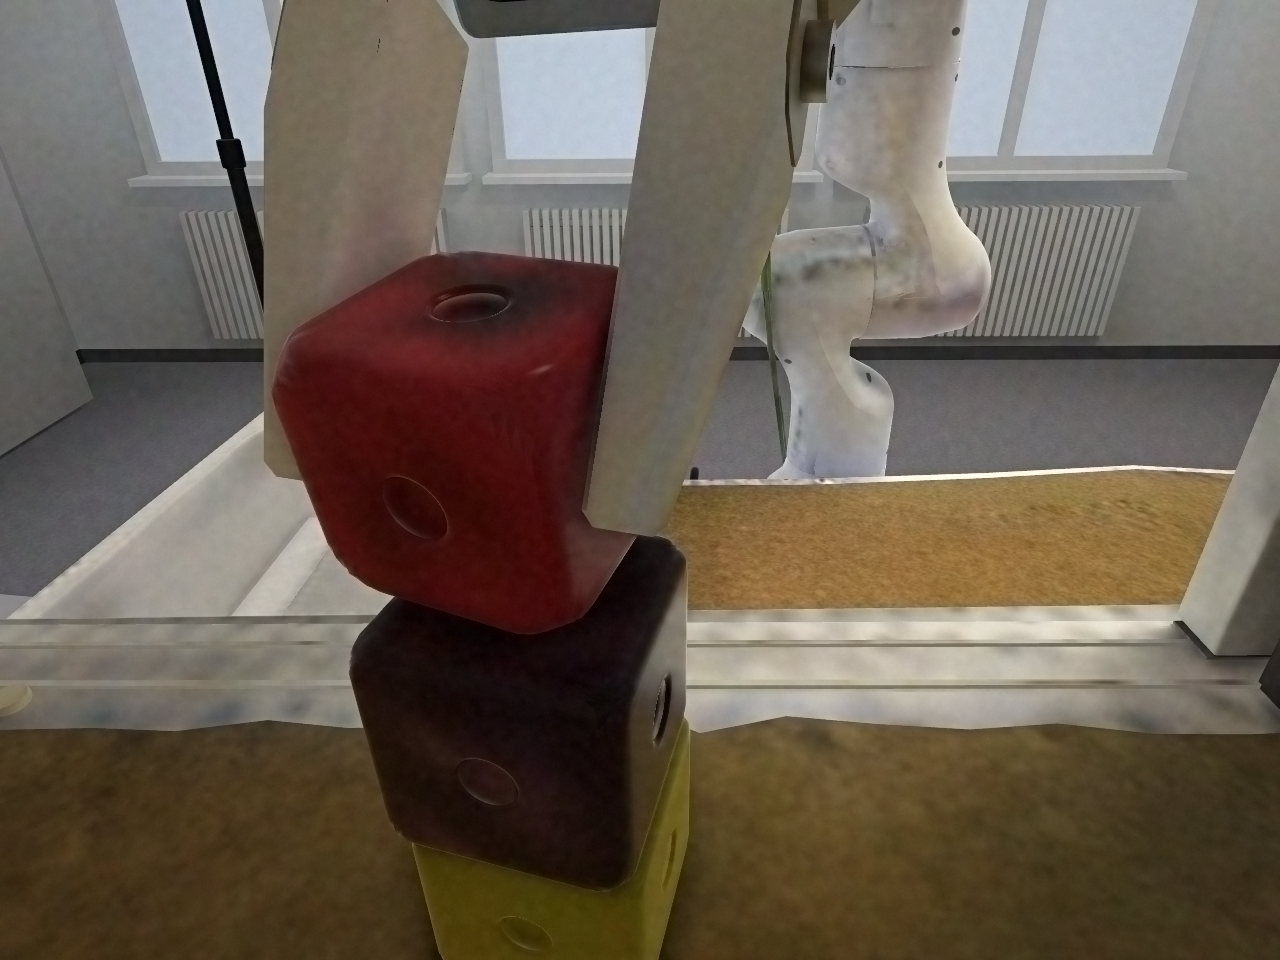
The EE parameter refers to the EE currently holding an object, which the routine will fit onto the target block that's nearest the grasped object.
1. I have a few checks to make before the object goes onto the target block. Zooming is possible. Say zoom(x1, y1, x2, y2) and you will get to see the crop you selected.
zoom(130, 160, 760, 790)
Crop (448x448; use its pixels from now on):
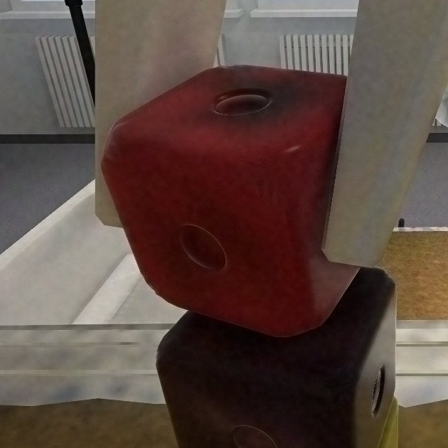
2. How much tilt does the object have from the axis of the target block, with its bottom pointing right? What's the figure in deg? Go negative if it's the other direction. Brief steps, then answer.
Bottom at [274, 267]
30 mm back along its center line: [244, 119]
If it were straight, that would be at [257, 110]
The difference has a component of 13.4 px left
At about 6.45 px/mm, that's 13.4 / 6.45 = 2.1 mm
Its back end leans asin(2.1 / 30) = 4° that way, so its bottom points right
=> 4
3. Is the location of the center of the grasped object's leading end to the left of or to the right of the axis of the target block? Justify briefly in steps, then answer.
Bottom at [274, 267], target block at [285, 301]
Gap along the axis ≈ 4.3 mm
Pushed straight on, it lands at [276, 286]
Its miss has a component of 7.5 px left
Scale that way ≈ 5.4 px/mm
Offset = 7.5 / 5.4 = 1.4 mm
=> Left
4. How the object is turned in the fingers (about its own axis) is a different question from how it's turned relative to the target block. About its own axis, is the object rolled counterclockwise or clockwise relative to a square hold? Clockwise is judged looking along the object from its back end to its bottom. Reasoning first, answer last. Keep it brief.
Across its bottom, its midline runs from [204, 249] to [352, 287]
Square in the fingers, that would run from [199, 254] to [356, 280]
So it's rolled about 6° clockwise
=> Clockwise
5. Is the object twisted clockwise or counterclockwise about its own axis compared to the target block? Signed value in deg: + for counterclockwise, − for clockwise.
-8
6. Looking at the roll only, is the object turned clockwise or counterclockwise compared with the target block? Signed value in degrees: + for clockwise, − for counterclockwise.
8
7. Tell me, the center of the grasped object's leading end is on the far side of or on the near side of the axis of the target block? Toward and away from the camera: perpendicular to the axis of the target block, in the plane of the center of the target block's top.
Far side
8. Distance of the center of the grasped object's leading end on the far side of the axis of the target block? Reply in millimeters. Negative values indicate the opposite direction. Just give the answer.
5.1
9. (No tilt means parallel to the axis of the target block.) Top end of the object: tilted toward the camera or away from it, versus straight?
Toward
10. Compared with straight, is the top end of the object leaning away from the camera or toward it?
Toward
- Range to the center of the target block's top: 10.1 cm
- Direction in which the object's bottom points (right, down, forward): [0.05, 0.81, 0.59]
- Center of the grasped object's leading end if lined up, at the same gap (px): [283, 281]
